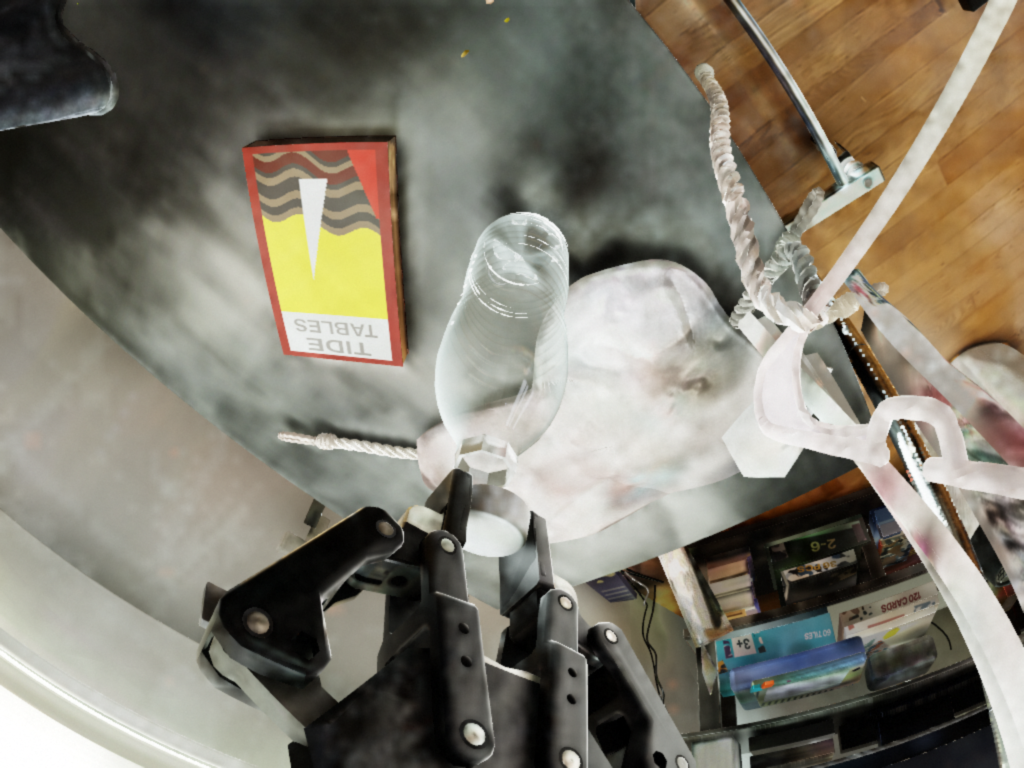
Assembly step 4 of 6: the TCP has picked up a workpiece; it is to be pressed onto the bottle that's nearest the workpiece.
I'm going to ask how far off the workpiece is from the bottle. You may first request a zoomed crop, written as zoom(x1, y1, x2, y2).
zoom(440, 400, 590, 550)
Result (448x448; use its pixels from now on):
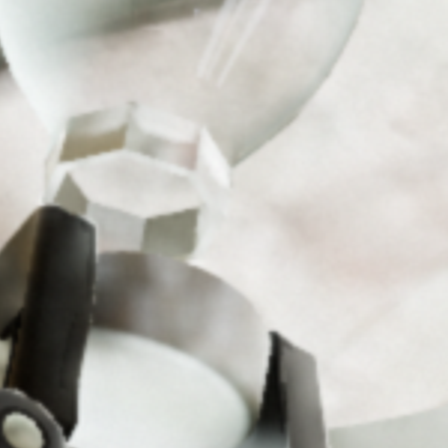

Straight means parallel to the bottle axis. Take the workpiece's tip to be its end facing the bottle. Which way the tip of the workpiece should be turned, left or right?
It should be turned to the left.

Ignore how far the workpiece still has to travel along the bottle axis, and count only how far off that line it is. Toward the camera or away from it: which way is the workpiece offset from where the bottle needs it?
Toward

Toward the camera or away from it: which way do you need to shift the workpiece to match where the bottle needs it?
Away

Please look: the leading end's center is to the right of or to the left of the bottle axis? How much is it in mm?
Right, 5 mm

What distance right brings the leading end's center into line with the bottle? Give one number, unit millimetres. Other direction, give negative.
-5
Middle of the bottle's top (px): (131, 213)
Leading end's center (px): (149, 327)
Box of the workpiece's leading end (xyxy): [30, 249, 270, 396]
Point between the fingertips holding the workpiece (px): (137, 326)
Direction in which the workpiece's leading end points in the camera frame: [0.16, -0.63, 0.76]
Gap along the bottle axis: 19 mm
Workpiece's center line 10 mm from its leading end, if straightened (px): (138, 395)
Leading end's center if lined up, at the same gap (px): (109, 329)
